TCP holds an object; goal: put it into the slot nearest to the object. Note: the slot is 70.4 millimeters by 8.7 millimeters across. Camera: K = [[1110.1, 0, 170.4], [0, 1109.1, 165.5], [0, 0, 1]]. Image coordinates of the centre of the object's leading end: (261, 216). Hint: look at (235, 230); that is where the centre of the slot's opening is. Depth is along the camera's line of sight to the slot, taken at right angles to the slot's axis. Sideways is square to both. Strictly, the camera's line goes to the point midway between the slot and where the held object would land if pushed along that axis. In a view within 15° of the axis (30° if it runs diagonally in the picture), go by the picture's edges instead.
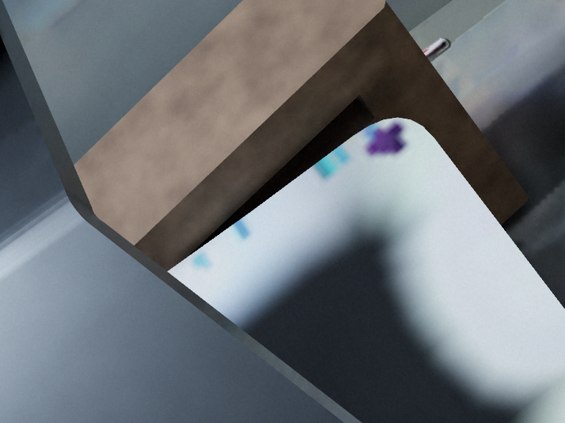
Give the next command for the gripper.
Swing the object's tail end 9 deg right, pivoting on its leading end. Shift the object 6 mm left and 3 mm away from the camera. Then push it straight in.
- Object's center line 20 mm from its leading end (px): (303, 294)
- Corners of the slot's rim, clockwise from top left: (94, 344), (359, 94), (377, 115), (119, 357)
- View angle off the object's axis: 51 deg
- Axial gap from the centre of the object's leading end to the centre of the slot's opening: 4 mm
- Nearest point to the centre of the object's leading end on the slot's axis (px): (244, 242)
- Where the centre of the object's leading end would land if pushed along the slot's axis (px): (252, 205)
